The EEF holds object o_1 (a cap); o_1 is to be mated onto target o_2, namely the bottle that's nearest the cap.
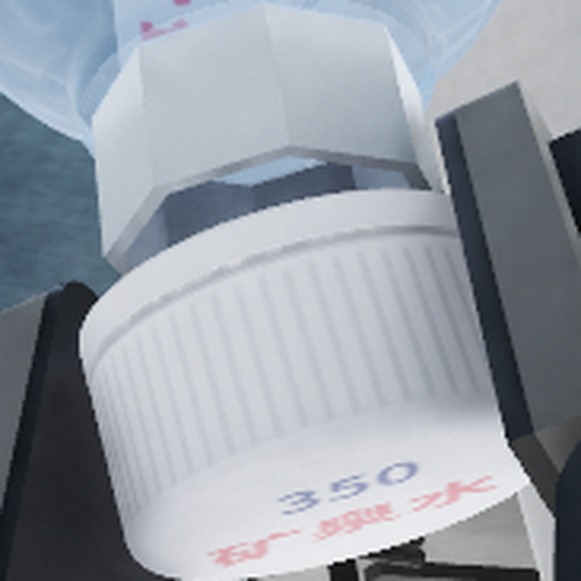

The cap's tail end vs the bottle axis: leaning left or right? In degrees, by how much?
right, 7°
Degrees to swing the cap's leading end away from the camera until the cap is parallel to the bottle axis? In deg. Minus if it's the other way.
5
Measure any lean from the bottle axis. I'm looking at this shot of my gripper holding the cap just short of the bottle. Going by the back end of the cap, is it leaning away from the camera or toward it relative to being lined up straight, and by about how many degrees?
Away from the camera, 5°
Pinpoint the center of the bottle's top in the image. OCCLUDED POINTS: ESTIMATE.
[279, 240]
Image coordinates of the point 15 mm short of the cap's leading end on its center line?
[345, 483]
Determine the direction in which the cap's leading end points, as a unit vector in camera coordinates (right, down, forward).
[-0.23, -0.82, 0.52]
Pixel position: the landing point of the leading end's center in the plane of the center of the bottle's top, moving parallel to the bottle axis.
[278, 240]
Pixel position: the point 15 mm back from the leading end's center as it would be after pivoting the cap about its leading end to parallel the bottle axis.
[319, 483]
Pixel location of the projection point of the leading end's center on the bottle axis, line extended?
[288, 296]
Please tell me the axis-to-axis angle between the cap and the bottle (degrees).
9°
